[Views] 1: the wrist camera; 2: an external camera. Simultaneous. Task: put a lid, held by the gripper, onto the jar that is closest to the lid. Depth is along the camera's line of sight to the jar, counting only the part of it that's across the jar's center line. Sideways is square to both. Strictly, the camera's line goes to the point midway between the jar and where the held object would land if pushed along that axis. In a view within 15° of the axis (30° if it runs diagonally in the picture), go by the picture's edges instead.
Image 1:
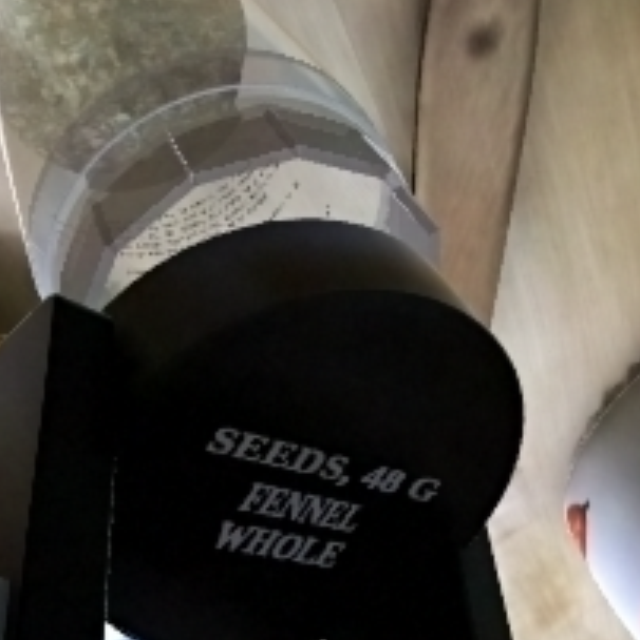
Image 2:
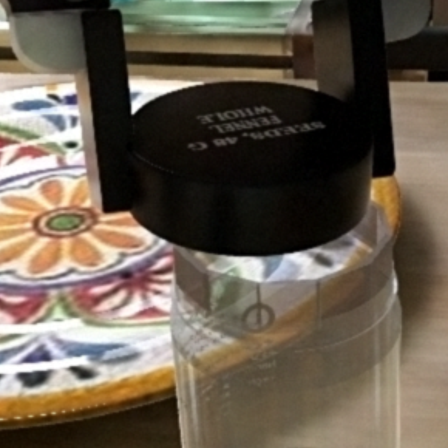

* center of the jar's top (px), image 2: (281, 226)
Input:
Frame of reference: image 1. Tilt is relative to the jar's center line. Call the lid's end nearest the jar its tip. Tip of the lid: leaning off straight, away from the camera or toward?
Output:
Away
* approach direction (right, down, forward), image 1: [-0.30, -0.56, 0.77]
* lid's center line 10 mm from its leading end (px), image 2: (248, 143)
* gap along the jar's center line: 4.6 mm
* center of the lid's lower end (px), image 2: (247, 190)
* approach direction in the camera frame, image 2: [0.05, 0.92, 0.39]
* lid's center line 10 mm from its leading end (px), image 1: (297, 475)
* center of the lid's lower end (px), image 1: (265, 412)
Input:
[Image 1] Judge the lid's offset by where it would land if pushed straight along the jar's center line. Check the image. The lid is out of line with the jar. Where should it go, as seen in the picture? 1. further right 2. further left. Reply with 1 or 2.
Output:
1
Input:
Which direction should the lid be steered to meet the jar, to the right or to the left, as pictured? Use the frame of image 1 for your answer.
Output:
It should be steered to the right.
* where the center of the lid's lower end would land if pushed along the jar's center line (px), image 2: (248, 211)
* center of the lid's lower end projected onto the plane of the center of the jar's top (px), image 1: (251, 384)
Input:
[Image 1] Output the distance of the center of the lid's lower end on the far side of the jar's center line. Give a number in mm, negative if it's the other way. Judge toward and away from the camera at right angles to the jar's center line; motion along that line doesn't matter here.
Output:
7.5
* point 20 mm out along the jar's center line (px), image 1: (340, 453)
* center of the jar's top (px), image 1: (267, 320)
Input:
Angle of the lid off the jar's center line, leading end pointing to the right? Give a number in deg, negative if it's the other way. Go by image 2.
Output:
-3
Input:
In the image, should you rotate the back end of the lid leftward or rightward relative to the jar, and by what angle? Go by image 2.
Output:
Leftward, 3°
